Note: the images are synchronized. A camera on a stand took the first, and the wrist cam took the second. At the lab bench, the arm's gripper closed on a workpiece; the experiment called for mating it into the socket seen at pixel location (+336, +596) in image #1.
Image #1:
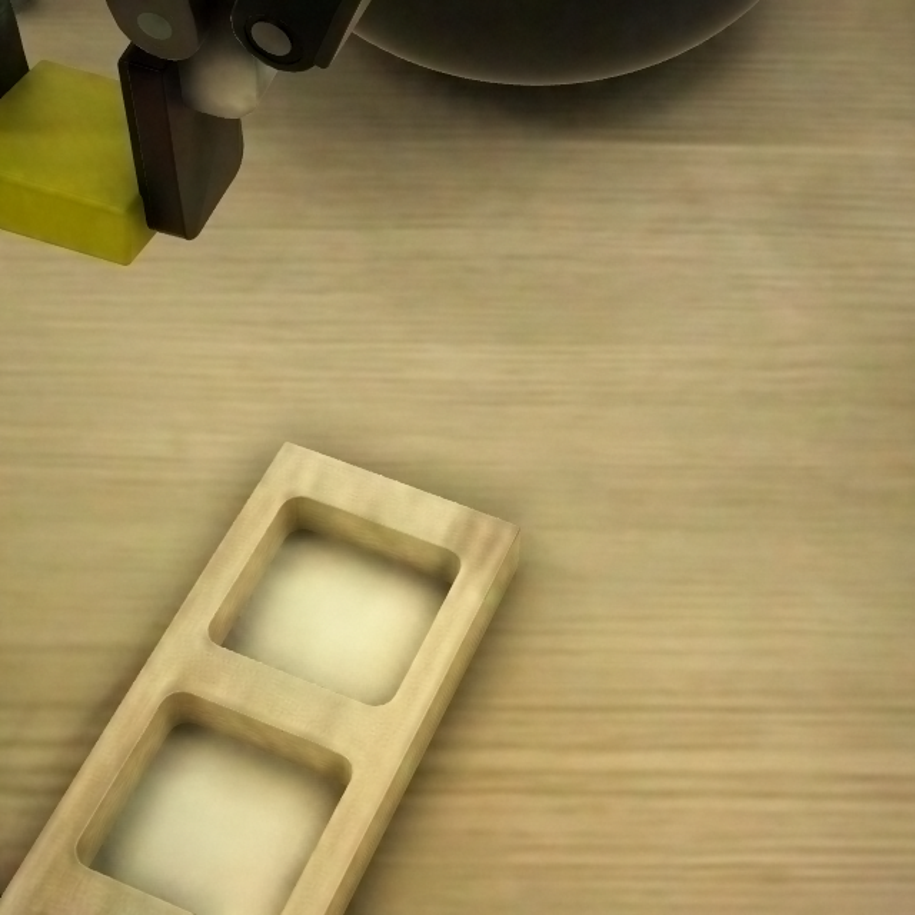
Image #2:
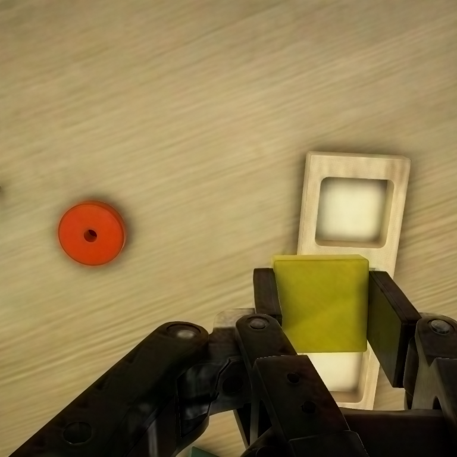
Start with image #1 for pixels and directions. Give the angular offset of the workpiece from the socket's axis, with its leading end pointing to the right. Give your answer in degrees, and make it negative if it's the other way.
-5
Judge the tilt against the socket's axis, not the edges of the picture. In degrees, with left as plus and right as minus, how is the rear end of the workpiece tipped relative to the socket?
-5°
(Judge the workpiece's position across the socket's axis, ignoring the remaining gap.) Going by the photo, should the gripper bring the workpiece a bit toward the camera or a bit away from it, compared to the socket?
A bit toward the camera, 16.6 mm.
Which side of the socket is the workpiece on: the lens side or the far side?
the far side
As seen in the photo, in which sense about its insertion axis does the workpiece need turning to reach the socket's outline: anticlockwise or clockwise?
clockwise
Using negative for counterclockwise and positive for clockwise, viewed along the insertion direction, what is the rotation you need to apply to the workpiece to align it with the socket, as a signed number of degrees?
+3°
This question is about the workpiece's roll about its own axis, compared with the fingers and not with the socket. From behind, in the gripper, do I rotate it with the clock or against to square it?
with
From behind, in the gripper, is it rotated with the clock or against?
against
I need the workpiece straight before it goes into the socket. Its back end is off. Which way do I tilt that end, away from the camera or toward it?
Toward the camera.
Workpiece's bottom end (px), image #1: x=85, y=188
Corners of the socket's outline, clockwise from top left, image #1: x=290, y=490, x=467, y=556, x=385, y=712, x=199, y=638
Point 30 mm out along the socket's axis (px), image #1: x=331, y=507
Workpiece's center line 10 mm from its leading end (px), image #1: x=81, y=134
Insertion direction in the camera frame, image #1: [-0.02, 0.61, 0.79]
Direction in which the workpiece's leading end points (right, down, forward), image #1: [-0.09, 0.73, 0.68]
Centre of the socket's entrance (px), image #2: x=353, y=213
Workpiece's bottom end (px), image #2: x=315, y=298
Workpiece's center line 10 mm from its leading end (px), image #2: x=320, y=306
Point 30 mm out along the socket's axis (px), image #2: x=369, y=229
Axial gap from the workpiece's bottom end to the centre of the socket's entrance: 101.0 mm
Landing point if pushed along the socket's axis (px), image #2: x=283, y=219
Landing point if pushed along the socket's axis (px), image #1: x=154, y=551
